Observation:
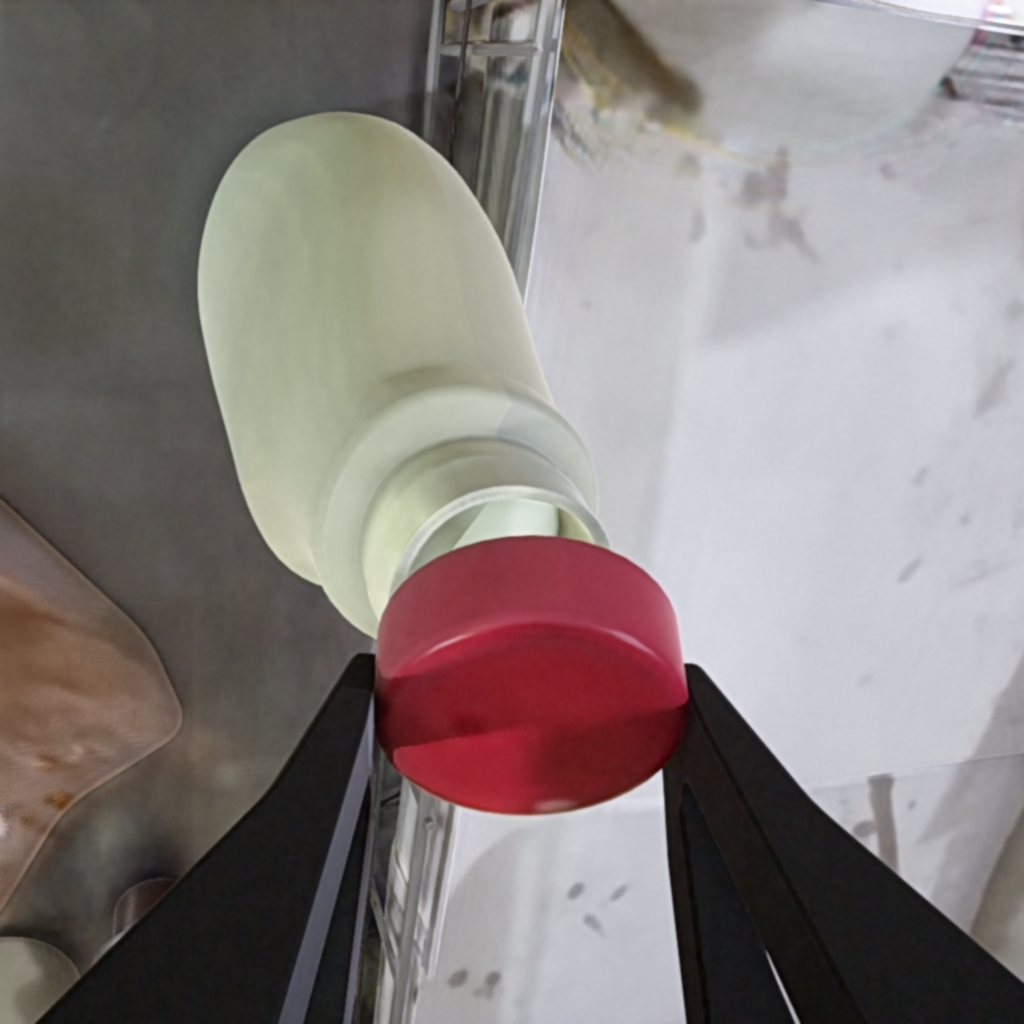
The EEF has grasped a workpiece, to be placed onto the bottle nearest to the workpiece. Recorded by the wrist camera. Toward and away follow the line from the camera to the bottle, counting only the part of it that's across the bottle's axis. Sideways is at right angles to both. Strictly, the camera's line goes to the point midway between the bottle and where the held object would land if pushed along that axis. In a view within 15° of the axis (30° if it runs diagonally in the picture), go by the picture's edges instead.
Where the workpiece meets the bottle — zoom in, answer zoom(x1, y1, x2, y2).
zoom(230, 360, 810, 940)
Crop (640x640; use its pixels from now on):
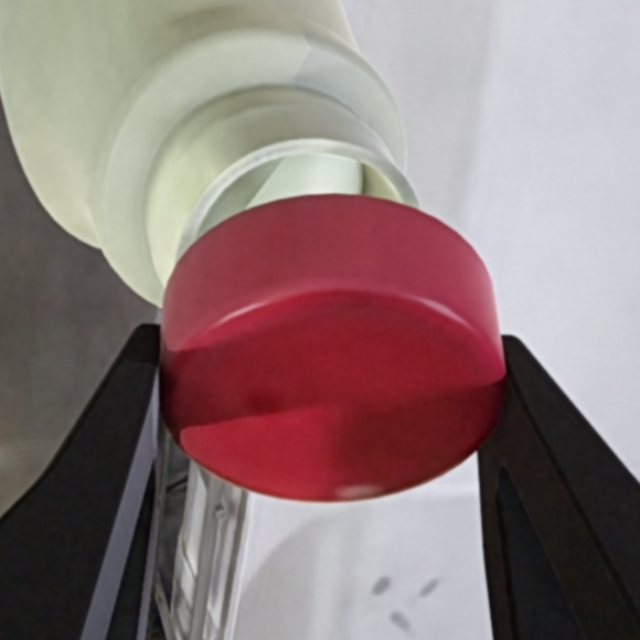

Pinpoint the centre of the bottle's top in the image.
(301, 258)

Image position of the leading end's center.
(328, 313)

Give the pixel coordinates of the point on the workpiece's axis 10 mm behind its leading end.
(331, 381)

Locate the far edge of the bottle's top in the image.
(356, 347)

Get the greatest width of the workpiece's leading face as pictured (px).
332

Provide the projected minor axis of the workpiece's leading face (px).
222

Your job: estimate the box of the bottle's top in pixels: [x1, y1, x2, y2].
[172, 137, 423, 369]

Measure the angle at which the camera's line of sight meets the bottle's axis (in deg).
34

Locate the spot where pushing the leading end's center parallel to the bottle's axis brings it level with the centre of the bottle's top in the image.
(295, 258)

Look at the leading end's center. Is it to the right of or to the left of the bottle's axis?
left

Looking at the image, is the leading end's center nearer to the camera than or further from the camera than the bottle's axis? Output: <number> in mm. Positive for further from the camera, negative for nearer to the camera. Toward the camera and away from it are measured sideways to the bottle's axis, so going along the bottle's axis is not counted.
-0.6

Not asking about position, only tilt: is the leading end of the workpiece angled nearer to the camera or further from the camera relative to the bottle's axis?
nearer

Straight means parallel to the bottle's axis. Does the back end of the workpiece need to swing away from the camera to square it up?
No
